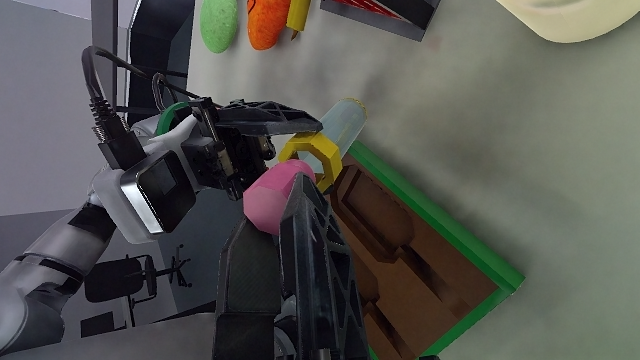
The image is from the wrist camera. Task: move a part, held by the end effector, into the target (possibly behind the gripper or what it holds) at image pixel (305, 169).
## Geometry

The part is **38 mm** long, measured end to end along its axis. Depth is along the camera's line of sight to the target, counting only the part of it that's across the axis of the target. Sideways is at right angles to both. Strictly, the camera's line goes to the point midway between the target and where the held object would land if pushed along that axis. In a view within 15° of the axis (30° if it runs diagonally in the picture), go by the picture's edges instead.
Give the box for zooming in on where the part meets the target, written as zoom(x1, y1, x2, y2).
zoom(200, 110, 330, 240)
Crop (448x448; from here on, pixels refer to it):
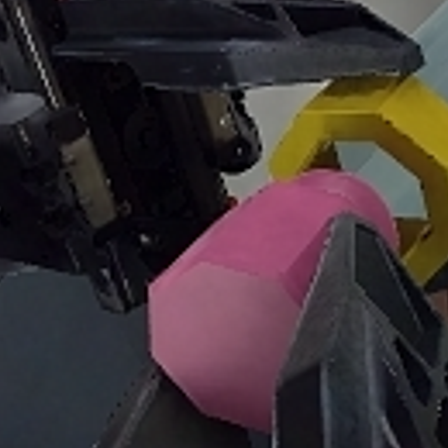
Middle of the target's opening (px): (362, 203)
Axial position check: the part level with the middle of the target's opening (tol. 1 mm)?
No
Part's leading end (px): (341, 222)
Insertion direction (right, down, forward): [0.40, -0.56, 0.72]
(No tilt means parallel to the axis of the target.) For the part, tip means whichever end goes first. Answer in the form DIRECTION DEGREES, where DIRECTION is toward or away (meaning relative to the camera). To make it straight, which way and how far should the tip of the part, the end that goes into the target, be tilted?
toward 11
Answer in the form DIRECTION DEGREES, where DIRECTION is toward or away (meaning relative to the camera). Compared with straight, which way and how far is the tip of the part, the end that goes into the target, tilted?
away 11
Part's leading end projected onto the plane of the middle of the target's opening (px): (360, 199)
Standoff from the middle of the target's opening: 7.1 mm
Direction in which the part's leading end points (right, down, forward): [0.29, -0.46, 0.84]
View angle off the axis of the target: 44 deg
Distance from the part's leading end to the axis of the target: 0.8 mm
